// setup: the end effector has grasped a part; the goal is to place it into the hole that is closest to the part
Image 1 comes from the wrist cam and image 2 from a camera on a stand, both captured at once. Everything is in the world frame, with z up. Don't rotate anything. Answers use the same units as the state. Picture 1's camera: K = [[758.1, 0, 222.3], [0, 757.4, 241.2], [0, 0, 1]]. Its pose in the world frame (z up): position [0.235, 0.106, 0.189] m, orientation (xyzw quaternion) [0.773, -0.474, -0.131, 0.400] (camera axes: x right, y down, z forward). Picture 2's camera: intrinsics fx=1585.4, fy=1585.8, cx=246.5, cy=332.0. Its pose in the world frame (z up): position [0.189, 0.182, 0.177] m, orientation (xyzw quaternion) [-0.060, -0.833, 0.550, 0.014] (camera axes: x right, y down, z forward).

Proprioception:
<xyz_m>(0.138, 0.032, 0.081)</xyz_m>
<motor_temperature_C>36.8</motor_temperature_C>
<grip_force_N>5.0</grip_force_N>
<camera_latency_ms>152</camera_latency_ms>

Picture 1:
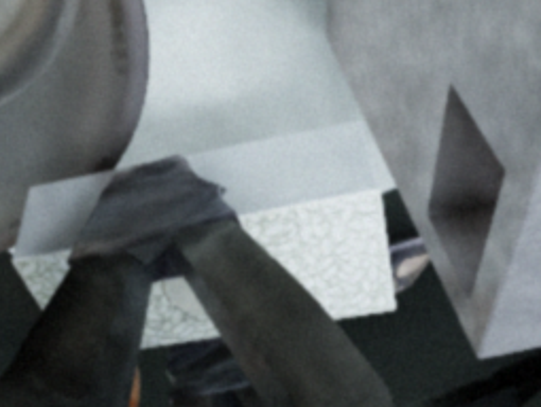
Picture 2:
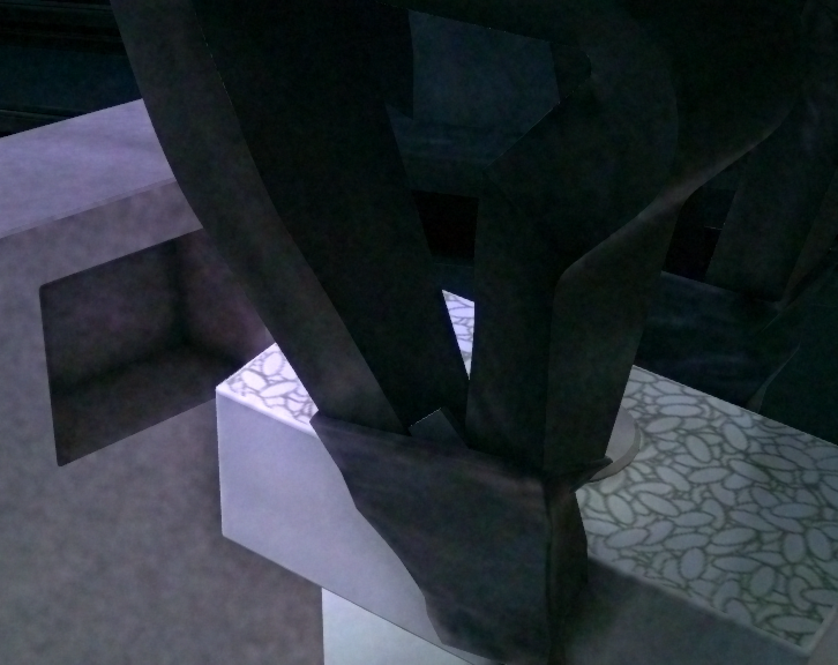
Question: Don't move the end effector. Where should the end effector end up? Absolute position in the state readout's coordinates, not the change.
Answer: (0.138, 0.032, 0.081)
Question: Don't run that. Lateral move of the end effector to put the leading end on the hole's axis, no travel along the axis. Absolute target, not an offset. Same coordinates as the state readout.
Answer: (0.148, 0.039, 0.090)
